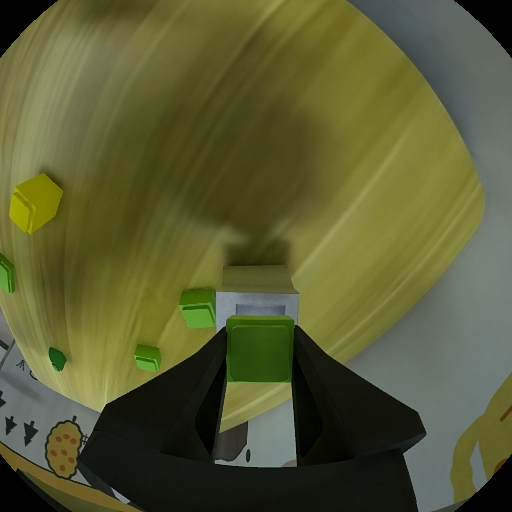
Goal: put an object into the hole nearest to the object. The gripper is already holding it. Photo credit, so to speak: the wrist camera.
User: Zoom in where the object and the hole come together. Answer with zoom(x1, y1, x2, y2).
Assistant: zoom(190, 260, 330, 400)
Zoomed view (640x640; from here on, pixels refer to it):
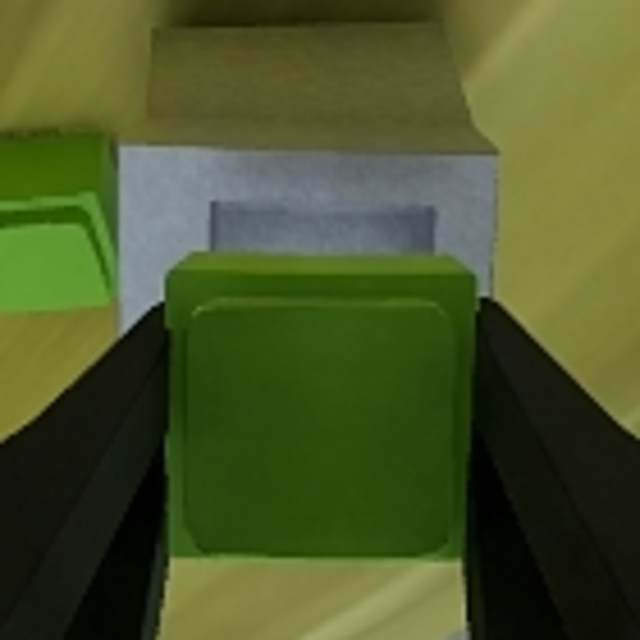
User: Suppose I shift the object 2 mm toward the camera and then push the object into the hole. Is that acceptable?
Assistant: No. That move goes the wrong way. Tilt the object's back end 9.8° away from the camera, pivoting on its leading end. Move the object 2 mm away from the camera. Then slide it straight in.
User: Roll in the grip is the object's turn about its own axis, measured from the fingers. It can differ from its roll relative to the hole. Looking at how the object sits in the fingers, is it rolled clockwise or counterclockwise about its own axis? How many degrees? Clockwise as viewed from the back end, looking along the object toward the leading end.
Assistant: Counterclockwise, 1.4°
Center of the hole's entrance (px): (319, 312)
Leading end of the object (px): (319, 383)
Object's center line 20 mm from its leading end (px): (320, 427)
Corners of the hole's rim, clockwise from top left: (208, 200), (437, 206), (424, 413), (207, 408)
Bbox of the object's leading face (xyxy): [187, 251, 454, 504]
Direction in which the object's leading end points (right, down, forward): [0.02, 0.16, 0.99]
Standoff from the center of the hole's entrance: 33 mm
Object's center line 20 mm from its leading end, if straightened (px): (320, 457)
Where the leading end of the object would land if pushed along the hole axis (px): (319, 299)
